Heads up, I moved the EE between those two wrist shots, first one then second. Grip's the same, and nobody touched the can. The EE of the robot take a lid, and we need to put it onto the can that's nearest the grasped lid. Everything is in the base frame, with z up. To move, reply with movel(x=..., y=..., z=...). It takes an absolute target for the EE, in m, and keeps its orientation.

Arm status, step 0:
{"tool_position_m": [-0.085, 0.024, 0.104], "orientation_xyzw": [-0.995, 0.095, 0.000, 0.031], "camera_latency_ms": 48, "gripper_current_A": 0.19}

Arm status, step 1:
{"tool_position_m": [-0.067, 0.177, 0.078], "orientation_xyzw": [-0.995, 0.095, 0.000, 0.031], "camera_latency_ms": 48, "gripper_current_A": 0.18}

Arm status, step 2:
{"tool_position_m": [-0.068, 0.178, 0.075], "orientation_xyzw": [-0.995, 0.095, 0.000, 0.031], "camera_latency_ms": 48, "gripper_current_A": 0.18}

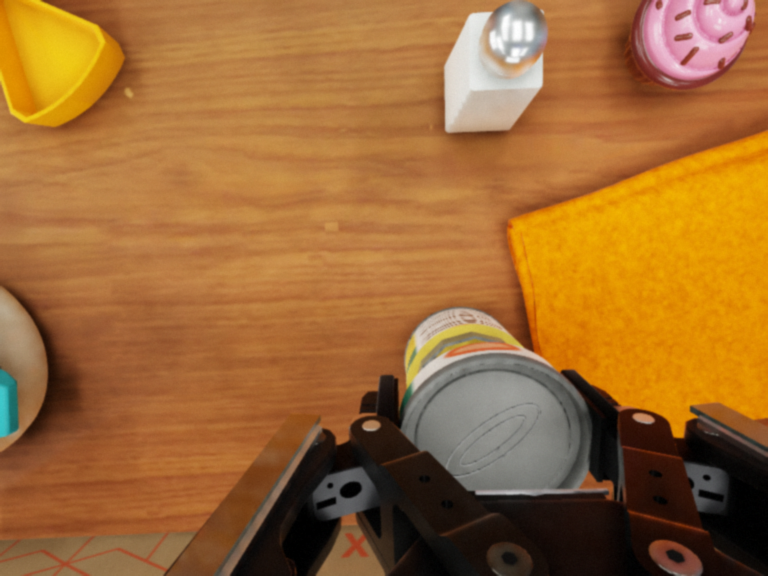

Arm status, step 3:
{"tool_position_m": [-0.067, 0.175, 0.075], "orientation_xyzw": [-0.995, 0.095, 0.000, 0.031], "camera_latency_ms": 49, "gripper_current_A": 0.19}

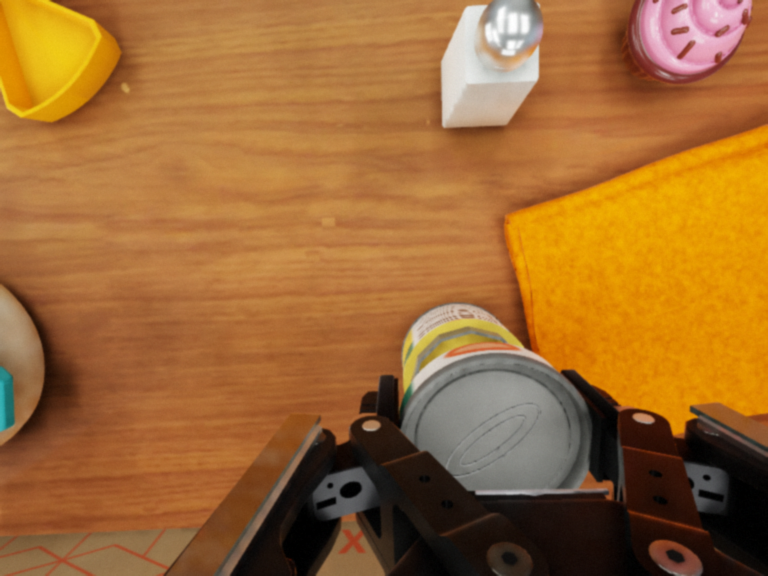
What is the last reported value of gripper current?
0.19 A
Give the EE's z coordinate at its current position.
0.075 m
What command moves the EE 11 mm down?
movel(x=-0.067, y=0.175, z=0.064)
